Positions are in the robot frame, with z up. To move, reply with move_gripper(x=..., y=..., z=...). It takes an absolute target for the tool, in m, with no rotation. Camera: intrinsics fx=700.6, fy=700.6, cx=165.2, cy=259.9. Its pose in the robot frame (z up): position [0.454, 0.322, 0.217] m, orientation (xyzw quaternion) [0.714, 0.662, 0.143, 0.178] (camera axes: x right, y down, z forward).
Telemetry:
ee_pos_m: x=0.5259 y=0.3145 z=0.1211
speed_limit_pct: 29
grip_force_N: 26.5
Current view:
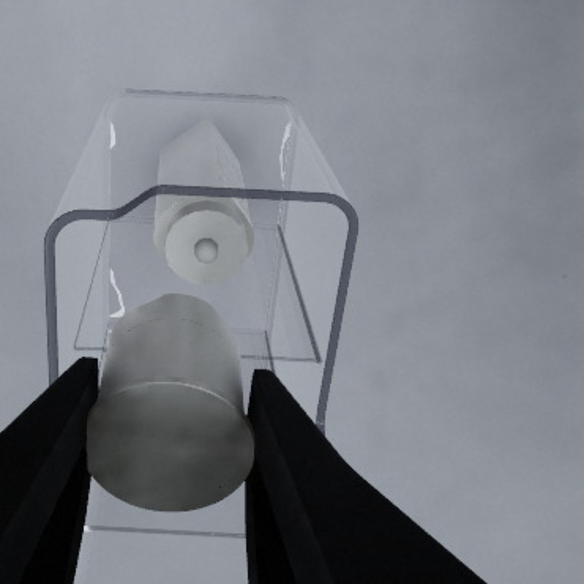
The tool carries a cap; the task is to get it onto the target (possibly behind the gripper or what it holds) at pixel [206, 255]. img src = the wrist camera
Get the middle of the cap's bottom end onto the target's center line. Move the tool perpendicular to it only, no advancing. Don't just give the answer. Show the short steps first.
Now at x=0.5259 y=0.3145 z=0.1211
Move by x=-0.0020 y=0.0068 z=0.0000
x: 0.5259 - 0.0020 = 0.5239
y: 0.3145 + 0.0068 = 0.3213
z: 0.1211 + 0.0000 = 0.1211
Final answer: move_gripper(x=0.5239, y=0.3213, z=0.1211)

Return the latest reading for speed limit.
29%
